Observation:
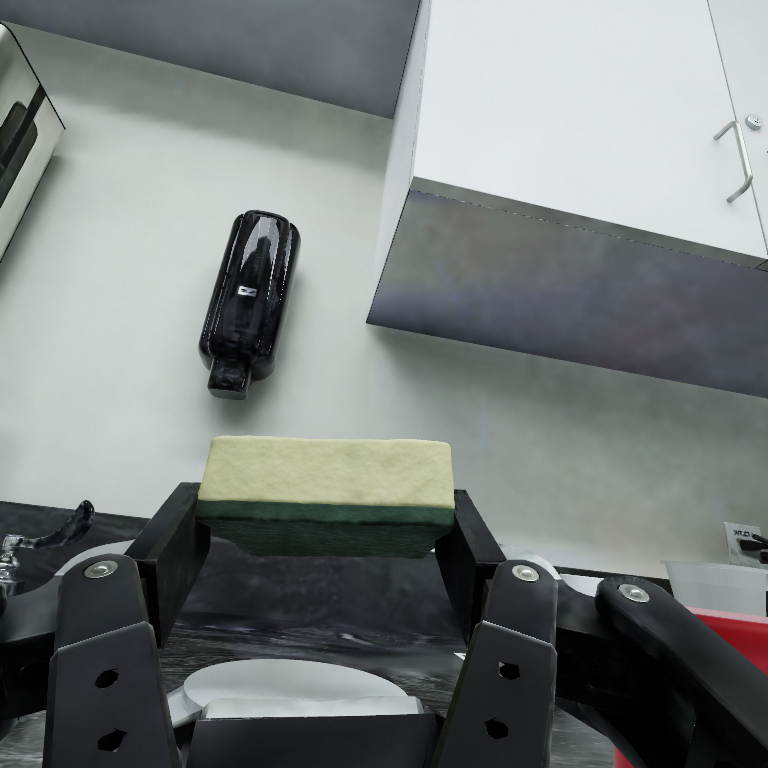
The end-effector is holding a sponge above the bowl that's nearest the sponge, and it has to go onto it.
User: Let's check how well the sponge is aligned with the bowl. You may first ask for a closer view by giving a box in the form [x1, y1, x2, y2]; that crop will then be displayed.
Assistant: [130, 308, 590, 768]
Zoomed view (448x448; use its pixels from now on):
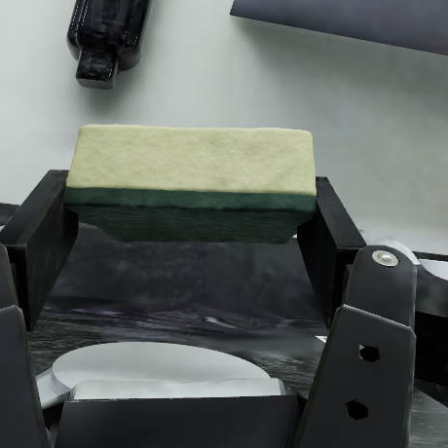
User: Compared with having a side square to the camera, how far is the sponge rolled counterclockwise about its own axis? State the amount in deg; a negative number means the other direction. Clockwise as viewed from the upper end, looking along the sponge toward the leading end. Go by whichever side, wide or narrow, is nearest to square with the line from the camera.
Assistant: -5
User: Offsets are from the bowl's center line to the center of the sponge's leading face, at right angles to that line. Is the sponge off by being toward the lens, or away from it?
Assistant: Away from the lens, 4.4 mm.
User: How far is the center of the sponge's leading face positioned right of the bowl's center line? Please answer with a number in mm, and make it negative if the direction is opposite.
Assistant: +2.6
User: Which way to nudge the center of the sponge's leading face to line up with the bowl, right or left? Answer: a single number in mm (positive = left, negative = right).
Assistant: +2.6
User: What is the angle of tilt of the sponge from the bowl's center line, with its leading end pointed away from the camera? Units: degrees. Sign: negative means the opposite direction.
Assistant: -7
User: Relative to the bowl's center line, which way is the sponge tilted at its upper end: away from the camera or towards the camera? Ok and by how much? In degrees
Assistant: 7° away
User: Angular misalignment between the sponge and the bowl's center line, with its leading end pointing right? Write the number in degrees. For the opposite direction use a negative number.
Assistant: +4
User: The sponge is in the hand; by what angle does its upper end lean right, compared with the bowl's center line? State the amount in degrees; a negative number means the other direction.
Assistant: -4
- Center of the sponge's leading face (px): (194, 232)
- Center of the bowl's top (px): (165, 368)
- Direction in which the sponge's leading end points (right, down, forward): [-0.02, 0.89, -0.45]
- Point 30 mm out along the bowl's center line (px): (182, 258)
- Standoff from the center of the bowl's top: 38.1 mm
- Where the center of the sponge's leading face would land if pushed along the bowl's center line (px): (175, 365)
